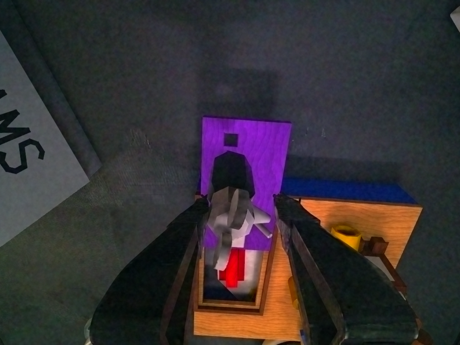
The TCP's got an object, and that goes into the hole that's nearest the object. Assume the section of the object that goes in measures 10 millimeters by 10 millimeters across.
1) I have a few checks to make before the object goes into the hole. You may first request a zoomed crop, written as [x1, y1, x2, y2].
[180, 90, 280, 190]
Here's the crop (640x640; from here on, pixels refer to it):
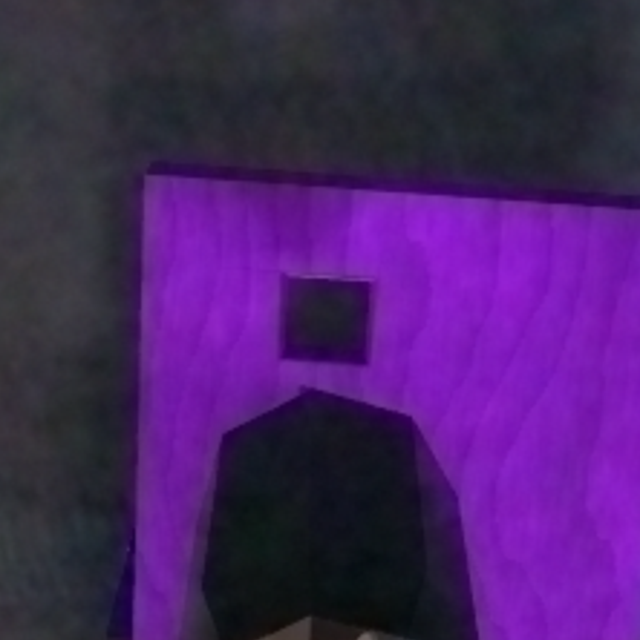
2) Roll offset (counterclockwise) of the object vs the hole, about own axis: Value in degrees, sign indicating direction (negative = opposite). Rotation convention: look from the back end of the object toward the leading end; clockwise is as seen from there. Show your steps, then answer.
Across its leading end, its midline runs from (294, 410) to (359, 428)
Matched to the hole, that would run from (293, 417) to (361, 422)
So it's rolled about 12° clockwise
=> -12
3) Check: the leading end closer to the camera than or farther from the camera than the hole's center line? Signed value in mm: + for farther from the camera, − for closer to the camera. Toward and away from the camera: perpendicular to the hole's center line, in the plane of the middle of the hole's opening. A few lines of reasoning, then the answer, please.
Leading end at (327, 419), hole at (327, 321)
Gap along the axis ≈ 24.8 mm
Pushed straight in, it lands at (330, 347)
Its miss has a component of 26.0 px farther from the camera
Scale that way ≈ 7.15 px/mm
Offset = 26.0 / 7.15 = 3.6 mm
=> 3.6
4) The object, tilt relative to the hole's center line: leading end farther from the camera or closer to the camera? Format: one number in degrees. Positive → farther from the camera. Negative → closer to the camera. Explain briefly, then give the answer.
If it were straight, the object would be seen about 23° from end-on
It's seen about 23° from end-on
Its back end leans 23 - 23 = 0°
=> 0
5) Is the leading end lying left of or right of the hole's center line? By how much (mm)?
right, 0.5 mm
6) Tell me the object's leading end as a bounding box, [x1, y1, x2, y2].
[285, 380, 369, 458]
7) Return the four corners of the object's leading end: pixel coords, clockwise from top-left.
(304, 380), (369, 398), (350, 458), (285, 440)
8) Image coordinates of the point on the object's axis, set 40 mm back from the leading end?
(326, 579)
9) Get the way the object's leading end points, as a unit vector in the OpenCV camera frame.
[0.01, -0.45, 0.89]
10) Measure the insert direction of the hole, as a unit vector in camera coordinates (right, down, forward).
[0.02, -0.44, 0.90]
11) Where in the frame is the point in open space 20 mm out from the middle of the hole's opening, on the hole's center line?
(325, 376)
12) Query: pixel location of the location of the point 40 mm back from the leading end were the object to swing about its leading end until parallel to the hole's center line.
(321, 575)
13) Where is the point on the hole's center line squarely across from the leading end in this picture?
(324, 391)
